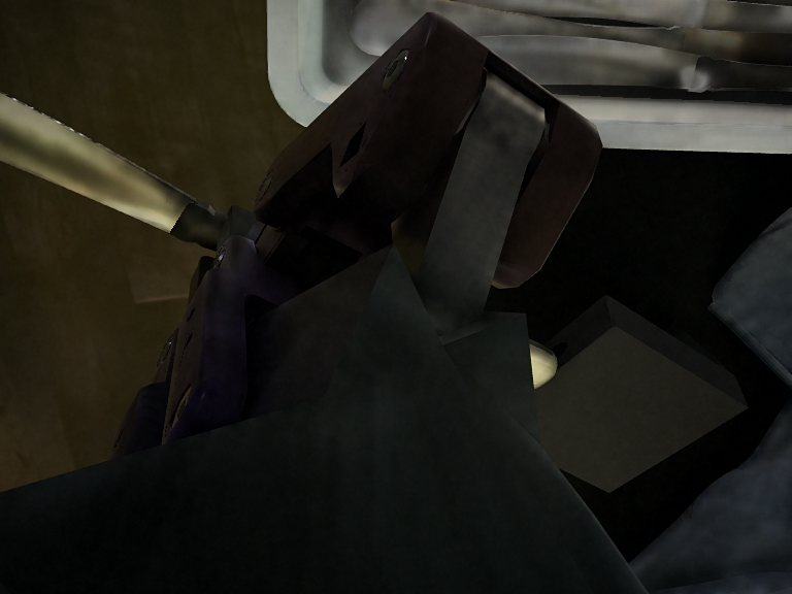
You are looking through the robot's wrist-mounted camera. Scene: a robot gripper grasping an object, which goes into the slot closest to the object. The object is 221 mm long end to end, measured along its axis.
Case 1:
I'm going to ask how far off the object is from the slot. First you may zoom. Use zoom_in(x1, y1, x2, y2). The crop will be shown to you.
zoom_in(460, 300, 610, 450)
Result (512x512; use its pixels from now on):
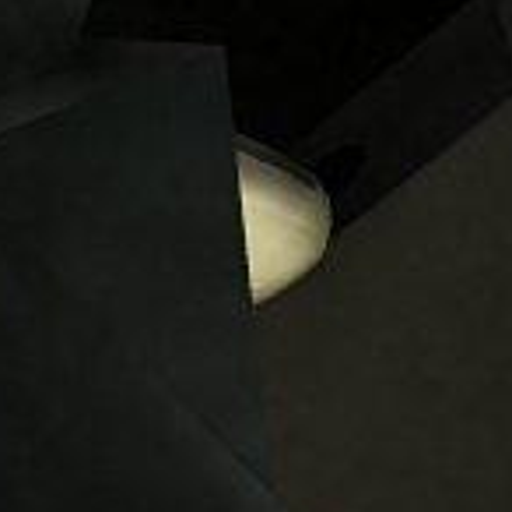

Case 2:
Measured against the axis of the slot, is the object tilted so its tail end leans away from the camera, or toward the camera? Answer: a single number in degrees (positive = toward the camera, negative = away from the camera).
5.7

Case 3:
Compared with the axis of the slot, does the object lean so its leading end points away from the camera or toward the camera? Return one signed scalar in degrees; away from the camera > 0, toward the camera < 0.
5.7

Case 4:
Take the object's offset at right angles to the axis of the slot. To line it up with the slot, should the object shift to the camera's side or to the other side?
the other side

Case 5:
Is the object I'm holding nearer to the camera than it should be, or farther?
It's nearer than it should be.

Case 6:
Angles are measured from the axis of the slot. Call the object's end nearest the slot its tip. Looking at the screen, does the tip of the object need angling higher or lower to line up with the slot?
Lower

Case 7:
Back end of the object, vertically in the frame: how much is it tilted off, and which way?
3.4°, down
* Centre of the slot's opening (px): (281, 216)
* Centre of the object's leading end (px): (297, 270)
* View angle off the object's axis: 49.5°
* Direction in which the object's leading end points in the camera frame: [0.81, 0.37, 0.46]
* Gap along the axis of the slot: 0.003 m
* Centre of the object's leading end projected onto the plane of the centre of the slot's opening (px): (320, 283)
